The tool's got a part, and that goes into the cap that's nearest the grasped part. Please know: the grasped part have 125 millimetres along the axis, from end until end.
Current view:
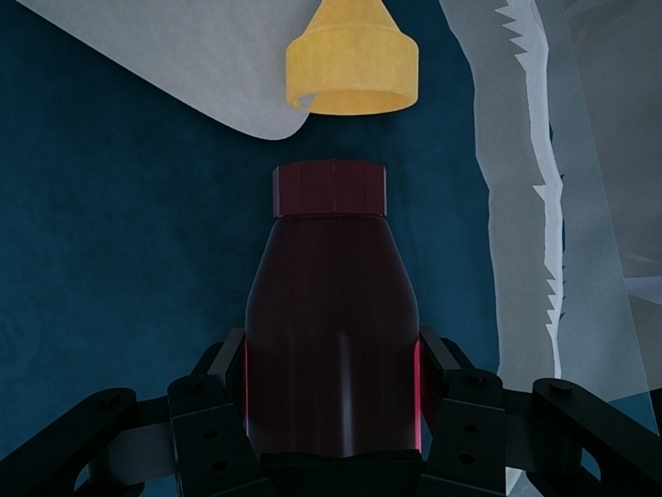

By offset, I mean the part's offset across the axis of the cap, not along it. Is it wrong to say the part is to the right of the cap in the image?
Yes

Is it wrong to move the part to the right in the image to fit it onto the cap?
No

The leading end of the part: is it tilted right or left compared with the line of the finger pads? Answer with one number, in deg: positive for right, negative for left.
0

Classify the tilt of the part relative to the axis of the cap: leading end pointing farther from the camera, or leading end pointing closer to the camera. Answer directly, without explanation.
farther

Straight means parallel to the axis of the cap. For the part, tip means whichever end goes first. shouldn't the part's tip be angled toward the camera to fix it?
yes

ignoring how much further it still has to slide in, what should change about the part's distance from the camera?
make it farther

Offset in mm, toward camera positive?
4.4 mm

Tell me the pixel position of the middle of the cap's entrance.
(351, 103)

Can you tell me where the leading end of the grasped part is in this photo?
(329, 171)

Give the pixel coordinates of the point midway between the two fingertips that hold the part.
(331, 355)

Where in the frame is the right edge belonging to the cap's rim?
(410, 102)

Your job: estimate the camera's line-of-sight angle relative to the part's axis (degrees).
80

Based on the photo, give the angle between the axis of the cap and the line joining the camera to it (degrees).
79

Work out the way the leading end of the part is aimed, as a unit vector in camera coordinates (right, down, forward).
[-0.02, -1.00, 0.00]

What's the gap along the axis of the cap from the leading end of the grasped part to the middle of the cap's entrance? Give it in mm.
22.2 mm

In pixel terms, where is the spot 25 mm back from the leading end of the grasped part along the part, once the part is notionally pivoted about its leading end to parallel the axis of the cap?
(330, 246)

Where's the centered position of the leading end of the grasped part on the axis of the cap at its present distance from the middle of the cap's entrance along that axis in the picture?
(351, 171)

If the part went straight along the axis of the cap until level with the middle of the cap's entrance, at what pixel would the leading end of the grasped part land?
(329, 101)
